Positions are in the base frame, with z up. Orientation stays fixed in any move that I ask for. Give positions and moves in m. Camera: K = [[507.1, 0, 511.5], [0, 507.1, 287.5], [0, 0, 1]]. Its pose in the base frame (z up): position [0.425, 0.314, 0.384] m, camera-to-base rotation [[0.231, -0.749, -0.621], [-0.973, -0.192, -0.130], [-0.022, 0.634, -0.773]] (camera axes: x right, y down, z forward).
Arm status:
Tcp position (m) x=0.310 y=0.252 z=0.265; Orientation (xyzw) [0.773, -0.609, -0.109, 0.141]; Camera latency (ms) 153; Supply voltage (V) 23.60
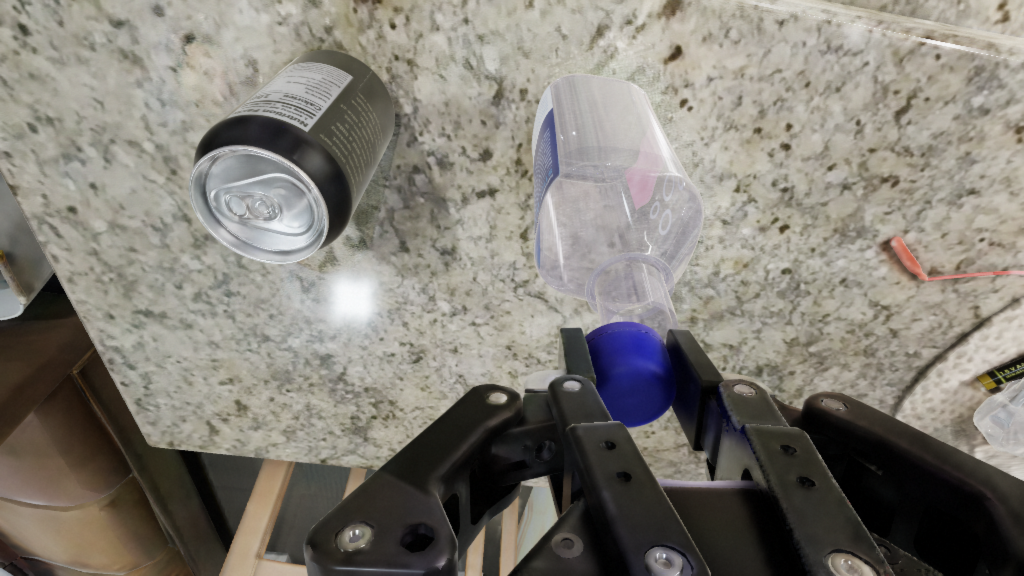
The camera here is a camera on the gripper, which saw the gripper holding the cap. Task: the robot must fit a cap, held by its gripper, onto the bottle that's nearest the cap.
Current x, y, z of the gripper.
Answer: x=0.310 y=0.252 z=0.265
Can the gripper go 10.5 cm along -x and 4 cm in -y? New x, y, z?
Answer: x=0.205 y=0.212 z=0.265
